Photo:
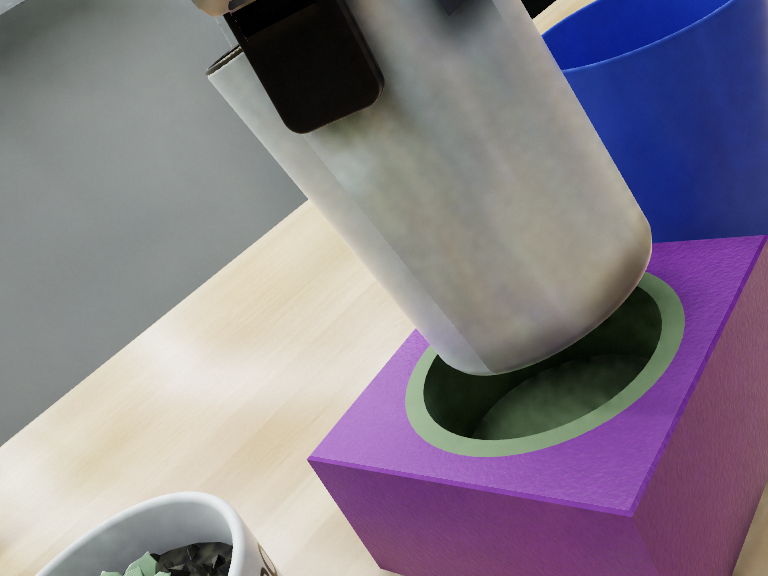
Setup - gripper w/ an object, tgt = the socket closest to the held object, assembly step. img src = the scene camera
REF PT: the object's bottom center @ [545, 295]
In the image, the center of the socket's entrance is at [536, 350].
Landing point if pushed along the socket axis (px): [559, 326]

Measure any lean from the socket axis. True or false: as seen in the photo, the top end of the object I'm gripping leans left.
True
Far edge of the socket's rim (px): [512, 295]

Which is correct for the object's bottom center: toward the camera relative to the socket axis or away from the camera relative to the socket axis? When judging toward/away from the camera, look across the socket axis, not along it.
Away
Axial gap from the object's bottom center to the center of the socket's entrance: 11 mm
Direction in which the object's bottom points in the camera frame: [0.58, 0.74, 0.34]
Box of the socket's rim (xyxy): [423, 276, 661, 439]
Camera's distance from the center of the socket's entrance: 22.7 cm
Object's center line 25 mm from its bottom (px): [495, 224]
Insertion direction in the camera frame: [0.44, 0.80, 0.41]

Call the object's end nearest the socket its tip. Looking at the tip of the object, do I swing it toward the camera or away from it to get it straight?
Away

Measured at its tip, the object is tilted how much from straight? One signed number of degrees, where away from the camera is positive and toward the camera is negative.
-3°
